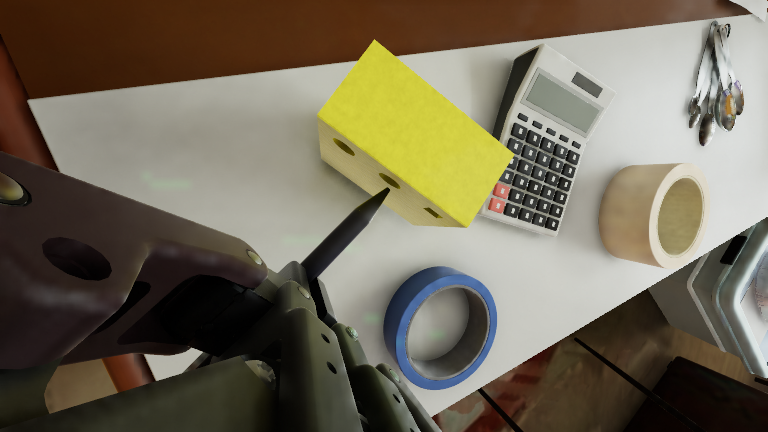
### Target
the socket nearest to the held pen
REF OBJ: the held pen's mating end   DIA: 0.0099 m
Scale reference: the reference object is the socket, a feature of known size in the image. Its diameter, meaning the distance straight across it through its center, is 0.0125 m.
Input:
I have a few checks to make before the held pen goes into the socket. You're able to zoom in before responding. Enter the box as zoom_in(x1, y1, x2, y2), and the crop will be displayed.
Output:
zoom_in(320, 160, 420, 260)
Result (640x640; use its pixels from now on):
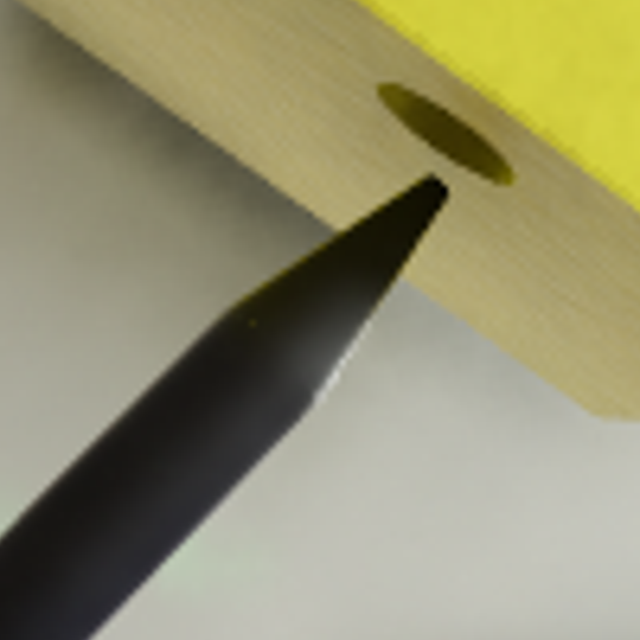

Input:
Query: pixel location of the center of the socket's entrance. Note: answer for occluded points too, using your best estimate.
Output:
[445, 134]

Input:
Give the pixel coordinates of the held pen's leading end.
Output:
[438, 185]

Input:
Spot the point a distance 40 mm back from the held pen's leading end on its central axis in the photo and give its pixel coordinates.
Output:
[70, 562]

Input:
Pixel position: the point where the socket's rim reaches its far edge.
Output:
[435, 150]

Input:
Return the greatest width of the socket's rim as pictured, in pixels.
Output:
170 px

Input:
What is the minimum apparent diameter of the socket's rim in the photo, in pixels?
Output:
40 px

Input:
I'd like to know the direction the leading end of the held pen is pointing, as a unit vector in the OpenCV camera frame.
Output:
[0.66, -0.70, 0.27]

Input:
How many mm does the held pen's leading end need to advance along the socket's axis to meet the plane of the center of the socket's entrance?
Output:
2.3 mm

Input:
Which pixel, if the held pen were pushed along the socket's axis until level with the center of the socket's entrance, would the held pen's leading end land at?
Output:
[455, 161]

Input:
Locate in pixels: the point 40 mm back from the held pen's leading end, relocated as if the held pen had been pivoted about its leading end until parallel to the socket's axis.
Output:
[138, 617]

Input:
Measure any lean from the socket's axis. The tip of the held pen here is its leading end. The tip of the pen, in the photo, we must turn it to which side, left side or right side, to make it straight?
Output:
left

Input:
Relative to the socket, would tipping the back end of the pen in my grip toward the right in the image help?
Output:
Yes

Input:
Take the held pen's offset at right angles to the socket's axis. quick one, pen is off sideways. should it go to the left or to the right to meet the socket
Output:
to the left

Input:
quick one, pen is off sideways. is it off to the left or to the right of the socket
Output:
to the right

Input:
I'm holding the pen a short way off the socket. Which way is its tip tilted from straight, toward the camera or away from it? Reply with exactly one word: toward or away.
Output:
away

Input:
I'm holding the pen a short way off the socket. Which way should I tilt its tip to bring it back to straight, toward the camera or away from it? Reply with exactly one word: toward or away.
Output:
toward

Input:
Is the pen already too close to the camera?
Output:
No
